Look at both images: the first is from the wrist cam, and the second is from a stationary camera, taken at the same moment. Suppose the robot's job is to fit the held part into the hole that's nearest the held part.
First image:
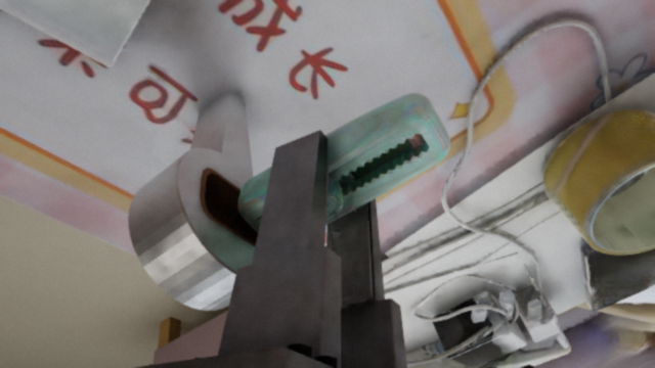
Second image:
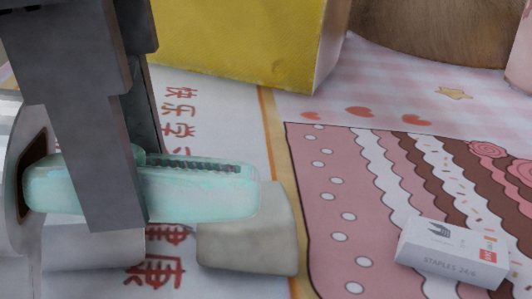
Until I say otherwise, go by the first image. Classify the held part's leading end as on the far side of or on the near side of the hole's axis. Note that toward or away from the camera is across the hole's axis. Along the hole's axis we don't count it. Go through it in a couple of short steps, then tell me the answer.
The first image: leading end at (253, 219), hole at (238, 211)
The second image: leading end at (30, 180), hole at (33, 173)
Let g be the gap along the axis, d the offset away from the first image's camera, and s the offset downward in the first image
s ≈ 5.2 mm
In the first image it looks 2.3 mm out along the axis: 0.86 g + 0.5 d - 0.01 s = 2.3
In the second image it looks 2.0 mm across the axis (down is positive): 0.98 d - 0.2 s = 2.0
Solving: g = 0.9 mm, d = 3.1 mm
Final answer: far side
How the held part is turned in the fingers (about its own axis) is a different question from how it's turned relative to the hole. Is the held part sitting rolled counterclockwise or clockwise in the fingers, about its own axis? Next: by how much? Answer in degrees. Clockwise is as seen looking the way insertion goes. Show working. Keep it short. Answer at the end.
Across its leading end, its midline runs from (235, 203) to (269, 234)
Square in the fingers, that would run from (235, 207) to (269, 230)
So it's rolled about 12° clockwise
Final answer: clockwise, 12°
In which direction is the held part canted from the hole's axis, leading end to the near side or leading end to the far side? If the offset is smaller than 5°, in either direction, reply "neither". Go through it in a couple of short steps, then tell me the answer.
Leading end at (253, 219)
50 mm back along its center line: (380, 150)
If it were straight, that would be at (374, 139)
The difference has a component of 0.5 px to the near side
At about 0.52 px/mm, that's 0.5 / 0.52 = 1.0 mm
Its rear end leans asin(1.0 / 50) = 1° that way, so its leading end points to the far side
Final answer: neither
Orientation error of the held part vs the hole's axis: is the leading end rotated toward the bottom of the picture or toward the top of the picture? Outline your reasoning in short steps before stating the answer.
Leading end at (253, 219)
50 mm back along its center line: (380, 150)
If it were straight, that would be at (374, 139)
The difference has a component of 12.5 px toward the bottom of the picture
At about 3.27 px/mm, that's 12.5 / 3.27 = 3.8 mm
Its rear end leans asin(3.8 / 50) = 4° that way, so its leading end points toward the top of the picture
Final answer: up
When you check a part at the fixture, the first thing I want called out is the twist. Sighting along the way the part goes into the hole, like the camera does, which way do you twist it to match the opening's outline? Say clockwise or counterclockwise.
counterclockwise
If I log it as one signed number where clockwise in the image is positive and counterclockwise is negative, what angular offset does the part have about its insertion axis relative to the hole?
8°
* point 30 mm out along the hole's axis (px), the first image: (308, 163)
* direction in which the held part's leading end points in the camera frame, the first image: [-0.84, 0.45, 0.32]
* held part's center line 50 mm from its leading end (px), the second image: (195, 187)
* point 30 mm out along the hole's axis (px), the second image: (130, 181)
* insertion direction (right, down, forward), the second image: [-0.99, -0.09, -0.09]
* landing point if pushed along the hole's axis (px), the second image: (27, 179)
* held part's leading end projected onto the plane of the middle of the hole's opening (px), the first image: (251, 221)
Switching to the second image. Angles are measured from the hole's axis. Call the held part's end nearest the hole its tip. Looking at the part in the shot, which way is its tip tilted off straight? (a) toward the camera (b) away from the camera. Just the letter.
b
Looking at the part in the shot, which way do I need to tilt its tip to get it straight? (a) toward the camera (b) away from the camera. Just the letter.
a
